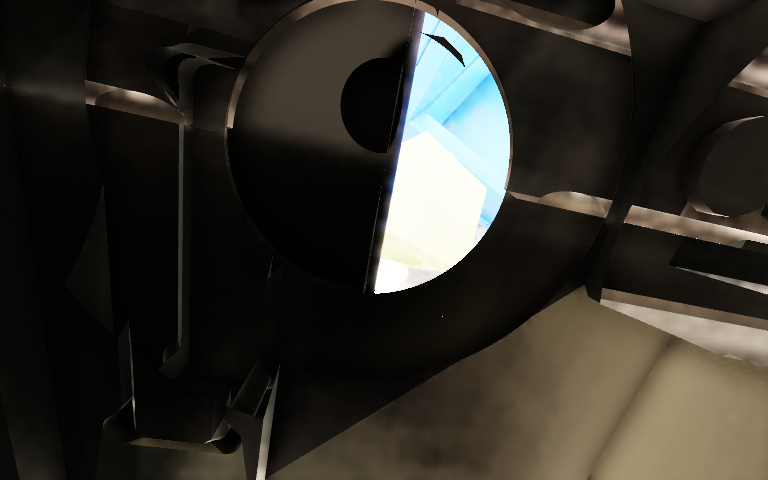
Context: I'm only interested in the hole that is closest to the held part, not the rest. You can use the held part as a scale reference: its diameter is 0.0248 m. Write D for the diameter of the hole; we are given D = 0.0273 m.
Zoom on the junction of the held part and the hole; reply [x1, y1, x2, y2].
[330, 180, 470, 320]
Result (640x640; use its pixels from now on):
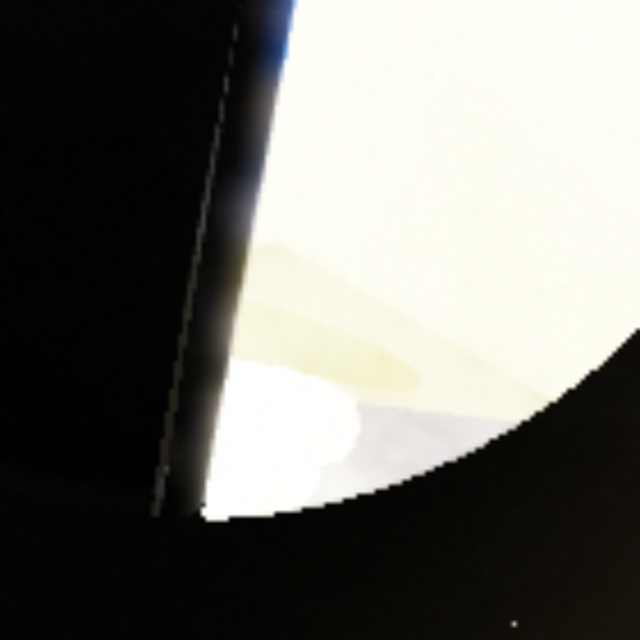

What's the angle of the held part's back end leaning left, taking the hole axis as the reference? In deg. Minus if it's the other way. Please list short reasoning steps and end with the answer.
Leading end at (239, 390)
10 mm back along its center line: (224, 487)
If it were straight, that would be at (207, 484)
The difference has a component of 17.3 px right
At about 10.06 px/mm, that's 17.3 / 10.06 = 1.7 mm
Its back end leans asin(1.7 / 10) = 10° that way, so its leading end points left
Answer: -10

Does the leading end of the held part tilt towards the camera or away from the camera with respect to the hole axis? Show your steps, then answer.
If it were straight, the held part would be seen about 81° from end-on
It's seen about 76° from end-on
Its back end leans 81 - 76 = 5° towards the camera, so its leading end points away from the camera
Answer: away

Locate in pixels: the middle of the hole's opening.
(293, 343)

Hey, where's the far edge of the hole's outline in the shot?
(283, 366)

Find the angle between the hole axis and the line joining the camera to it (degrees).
78°

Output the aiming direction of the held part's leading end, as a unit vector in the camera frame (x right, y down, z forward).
[0.15, -0.93, 0.33]

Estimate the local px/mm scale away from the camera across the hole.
2.0

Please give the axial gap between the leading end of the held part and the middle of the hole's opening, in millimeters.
6.3 mm

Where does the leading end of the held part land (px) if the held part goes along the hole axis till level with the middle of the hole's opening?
(259, 333)
